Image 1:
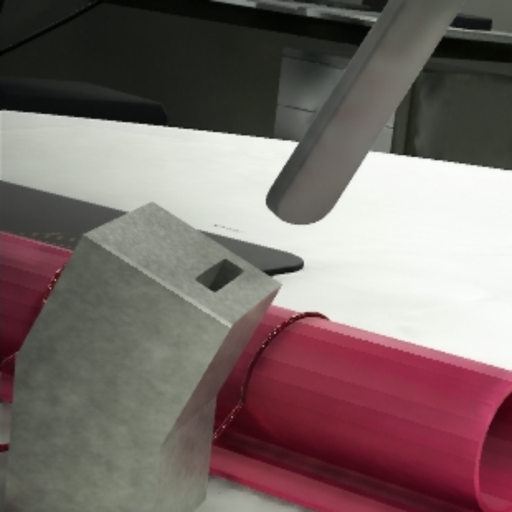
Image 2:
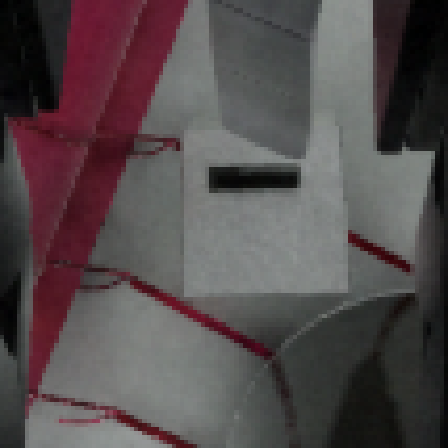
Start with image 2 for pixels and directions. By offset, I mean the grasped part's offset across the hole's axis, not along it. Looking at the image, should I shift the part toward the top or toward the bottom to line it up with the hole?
Shift it toward the bottom of the image.
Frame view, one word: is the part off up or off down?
up
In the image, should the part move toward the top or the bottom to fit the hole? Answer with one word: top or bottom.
bottom
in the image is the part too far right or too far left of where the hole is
too far right
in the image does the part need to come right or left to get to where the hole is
left
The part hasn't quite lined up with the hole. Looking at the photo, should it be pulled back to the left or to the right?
It should be pulled back to the left.
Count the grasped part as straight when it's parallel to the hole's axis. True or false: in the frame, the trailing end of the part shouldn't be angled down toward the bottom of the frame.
False
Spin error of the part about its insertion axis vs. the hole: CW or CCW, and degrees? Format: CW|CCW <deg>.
CW 25
